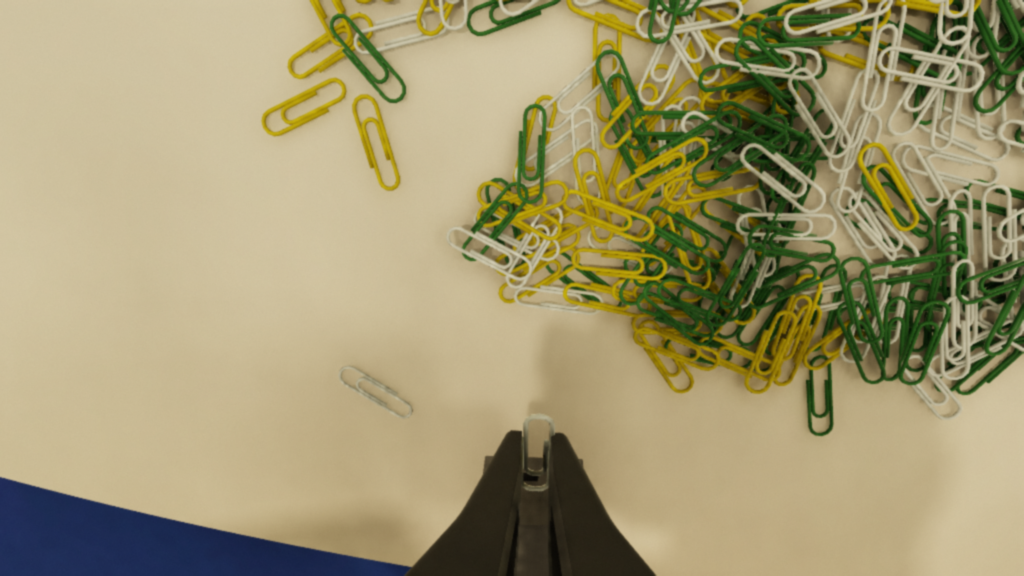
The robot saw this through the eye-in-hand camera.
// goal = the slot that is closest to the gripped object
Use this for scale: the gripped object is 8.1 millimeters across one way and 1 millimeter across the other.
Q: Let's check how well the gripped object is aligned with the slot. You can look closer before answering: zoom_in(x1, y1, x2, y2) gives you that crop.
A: zoom_in(450, 370, 630, 550)
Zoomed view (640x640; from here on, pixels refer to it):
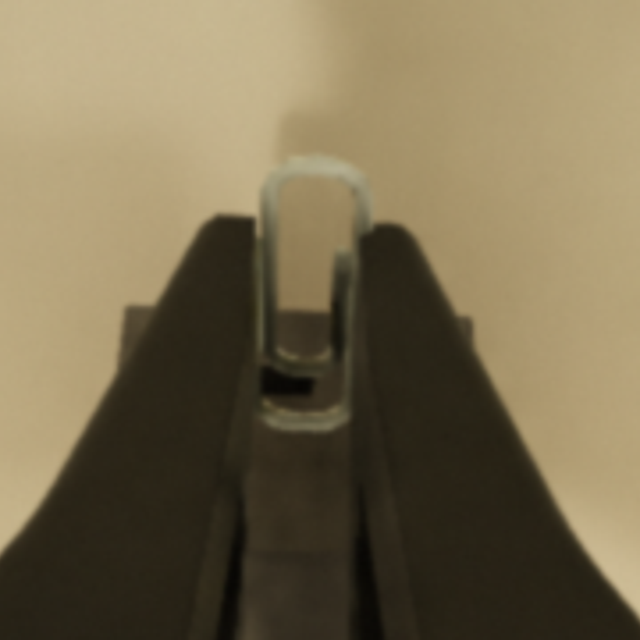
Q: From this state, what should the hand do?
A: Swing the gripped object's tail end 6 degrees further from the camera, pivoting on its leading end. Roll it 2 degrees anticlockwise, as seen from its tail end. Move the gripped object 3.6 mm to the left and 6.4 mm further from the camera. Then slide it straight in.
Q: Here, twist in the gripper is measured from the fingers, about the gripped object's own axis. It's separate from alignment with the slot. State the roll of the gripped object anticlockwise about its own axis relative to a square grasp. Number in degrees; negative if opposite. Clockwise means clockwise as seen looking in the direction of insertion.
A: -1
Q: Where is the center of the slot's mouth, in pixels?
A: [250, 379]
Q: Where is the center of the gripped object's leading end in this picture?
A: [300, 428]
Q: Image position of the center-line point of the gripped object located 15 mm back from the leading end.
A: [304, 300]
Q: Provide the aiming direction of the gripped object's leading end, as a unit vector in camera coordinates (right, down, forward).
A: [0.01, 0.81, 0.59]
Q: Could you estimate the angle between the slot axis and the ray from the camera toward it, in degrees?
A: 37
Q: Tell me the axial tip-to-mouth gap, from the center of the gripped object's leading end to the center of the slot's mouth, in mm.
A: 3.3
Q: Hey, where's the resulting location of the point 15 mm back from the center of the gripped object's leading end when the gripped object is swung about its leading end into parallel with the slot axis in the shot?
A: [304, 281]
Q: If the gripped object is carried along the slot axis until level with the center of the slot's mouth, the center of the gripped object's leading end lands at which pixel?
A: [300, 457]
